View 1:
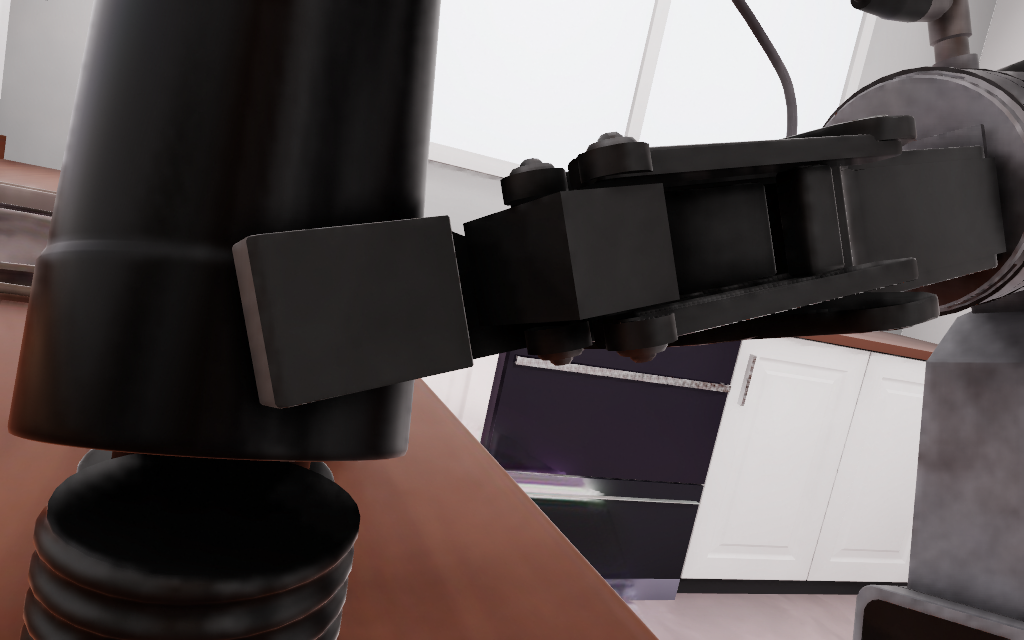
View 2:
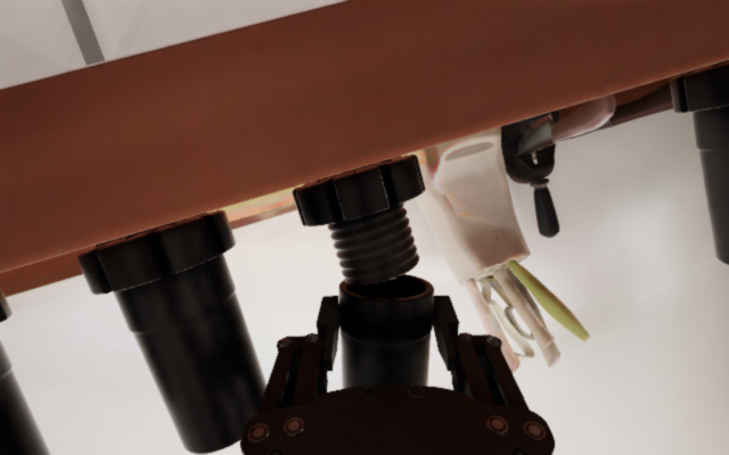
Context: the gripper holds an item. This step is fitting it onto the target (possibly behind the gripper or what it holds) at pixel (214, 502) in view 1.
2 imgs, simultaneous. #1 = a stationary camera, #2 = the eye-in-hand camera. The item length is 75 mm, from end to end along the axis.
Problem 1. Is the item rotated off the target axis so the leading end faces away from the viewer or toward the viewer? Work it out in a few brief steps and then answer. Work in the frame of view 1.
If it were straight, the item would be seen about 70° from end-on
It's seen about 86° from end-on
Its rear end leans 86 - 70 = 16° away from the viewer, so its leading end points toward the viewer
Answer: Toward

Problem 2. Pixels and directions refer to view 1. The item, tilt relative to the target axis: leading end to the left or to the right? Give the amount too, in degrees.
2° right

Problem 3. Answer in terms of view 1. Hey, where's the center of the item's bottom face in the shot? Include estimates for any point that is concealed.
(225, 443)

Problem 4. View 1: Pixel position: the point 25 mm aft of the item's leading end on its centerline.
(252, 239)

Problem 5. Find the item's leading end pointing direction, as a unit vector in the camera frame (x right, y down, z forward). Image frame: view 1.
[-0.08, 0.99, -0.13]

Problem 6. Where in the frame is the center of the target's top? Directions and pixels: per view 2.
(381, 269)

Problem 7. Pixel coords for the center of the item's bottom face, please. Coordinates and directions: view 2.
(386, 285)

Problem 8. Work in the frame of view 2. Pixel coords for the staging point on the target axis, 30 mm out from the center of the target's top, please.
(398, 329)

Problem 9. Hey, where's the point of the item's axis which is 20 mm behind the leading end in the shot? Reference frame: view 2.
(385, 326)

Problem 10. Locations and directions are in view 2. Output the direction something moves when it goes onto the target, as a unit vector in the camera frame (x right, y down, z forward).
[-0.28, -0.95, -0.17]

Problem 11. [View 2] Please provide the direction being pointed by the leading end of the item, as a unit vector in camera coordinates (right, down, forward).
[0.01, -0.99, -0.16]

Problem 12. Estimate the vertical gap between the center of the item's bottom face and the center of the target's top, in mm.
7.6

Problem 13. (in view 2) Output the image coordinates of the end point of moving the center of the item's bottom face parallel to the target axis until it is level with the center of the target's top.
(381, 269)

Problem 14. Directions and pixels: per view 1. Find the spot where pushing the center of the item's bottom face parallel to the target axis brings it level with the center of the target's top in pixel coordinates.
(215, 502)

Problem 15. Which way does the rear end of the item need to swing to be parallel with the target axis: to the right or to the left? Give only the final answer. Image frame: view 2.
Right

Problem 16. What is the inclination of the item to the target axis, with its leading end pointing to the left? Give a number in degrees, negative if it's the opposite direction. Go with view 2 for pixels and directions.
-16

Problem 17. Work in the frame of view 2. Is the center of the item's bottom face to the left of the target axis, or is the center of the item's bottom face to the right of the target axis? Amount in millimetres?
0.0 mm
